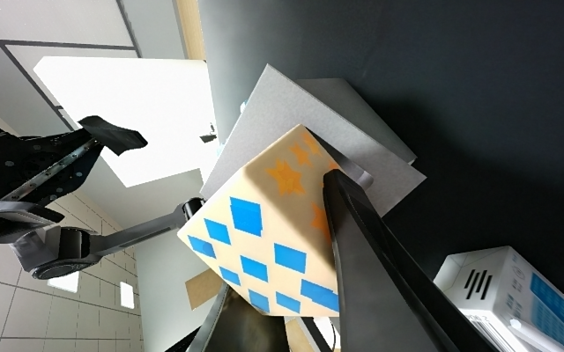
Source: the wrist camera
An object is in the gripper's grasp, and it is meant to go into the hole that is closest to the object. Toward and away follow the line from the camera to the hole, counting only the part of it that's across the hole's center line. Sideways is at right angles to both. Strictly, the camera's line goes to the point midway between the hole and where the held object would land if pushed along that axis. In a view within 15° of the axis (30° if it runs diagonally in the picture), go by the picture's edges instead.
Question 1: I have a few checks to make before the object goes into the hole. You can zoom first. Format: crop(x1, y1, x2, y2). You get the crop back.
crop(150, 72, 430, 352)
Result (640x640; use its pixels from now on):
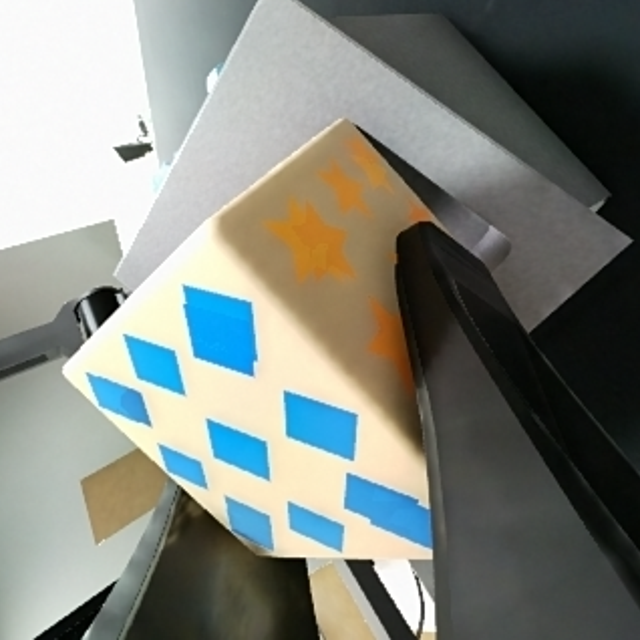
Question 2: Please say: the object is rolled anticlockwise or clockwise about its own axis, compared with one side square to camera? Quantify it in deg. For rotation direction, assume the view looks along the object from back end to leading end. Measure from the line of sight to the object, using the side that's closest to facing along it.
clockwise, 23°
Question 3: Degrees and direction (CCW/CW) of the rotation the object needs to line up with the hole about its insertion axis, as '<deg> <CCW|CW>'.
13 CCW
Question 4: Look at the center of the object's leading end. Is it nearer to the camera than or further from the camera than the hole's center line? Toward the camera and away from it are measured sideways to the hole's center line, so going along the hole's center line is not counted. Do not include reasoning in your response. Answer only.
nearer
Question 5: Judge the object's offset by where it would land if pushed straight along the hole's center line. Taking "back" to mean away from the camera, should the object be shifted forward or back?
back
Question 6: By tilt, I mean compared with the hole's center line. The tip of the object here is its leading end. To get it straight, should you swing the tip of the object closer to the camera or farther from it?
farther
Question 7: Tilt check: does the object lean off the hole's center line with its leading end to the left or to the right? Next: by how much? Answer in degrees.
right, 1°
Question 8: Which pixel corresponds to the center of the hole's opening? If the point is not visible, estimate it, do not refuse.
(361, 259)
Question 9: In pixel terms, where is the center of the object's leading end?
(343, 261)
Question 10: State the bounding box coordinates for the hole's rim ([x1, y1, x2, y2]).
[233, 112, 520, 385]
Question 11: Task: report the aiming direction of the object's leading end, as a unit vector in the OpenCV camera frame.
[0.37, -0.46, 0.81]
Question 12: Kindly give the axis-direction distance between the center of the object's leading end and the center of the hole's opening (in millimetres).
11.8 mm
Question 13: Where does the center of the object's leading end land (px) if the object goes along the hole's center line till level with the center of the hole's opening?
(349, 250)
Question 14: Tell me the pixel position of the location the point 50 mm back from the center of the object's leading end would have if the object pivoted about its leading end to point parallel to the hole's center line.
(291, 358)
